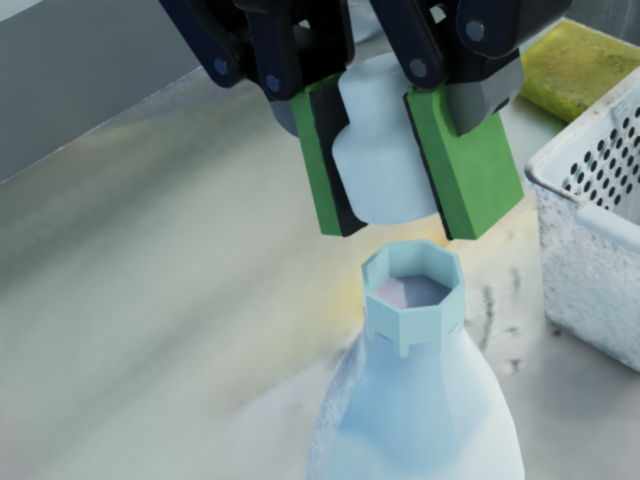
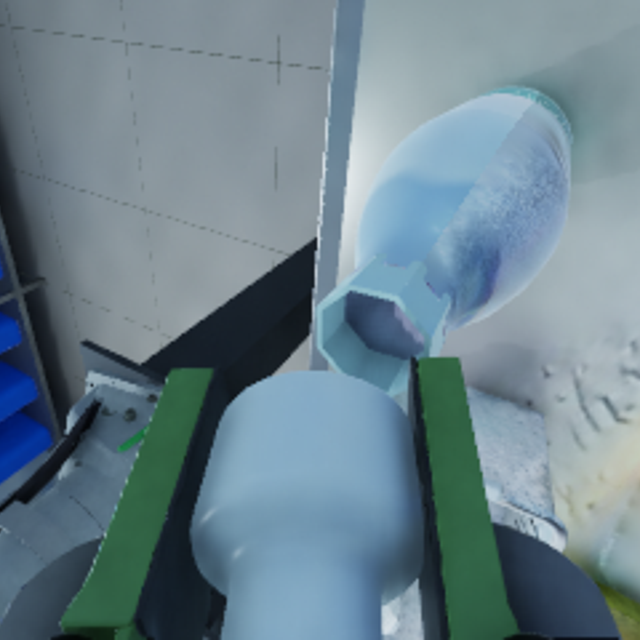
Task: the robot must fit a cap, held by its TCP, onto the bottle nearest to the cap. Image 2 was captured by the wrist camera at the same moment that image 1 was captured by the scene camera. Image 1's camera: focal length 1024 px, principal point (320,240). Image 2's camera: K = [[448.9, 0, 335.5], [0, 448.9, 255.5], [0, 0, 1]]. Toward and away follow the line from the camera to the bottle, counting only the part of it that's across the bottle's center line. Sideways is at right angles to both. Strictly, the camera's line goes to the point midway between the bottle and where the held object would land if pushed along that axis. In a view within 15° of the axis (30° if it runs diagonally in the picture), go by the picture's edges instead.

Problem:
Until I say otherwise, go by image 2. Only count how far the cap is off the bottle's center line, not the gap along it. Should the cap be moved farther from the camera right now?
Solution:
No
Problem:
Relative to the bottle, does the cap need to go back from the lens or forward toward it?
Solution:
Forward toward the lens, 2.8 mm.
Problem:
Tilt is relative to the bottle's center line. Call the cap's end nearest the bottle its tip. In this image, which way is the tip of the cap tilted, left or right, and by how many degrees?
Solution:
Left, 23 degrees
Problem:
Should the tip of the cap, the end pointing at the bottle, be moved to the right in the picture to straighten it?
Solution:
Yes
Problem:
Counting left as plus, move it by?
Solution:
2.1 mm
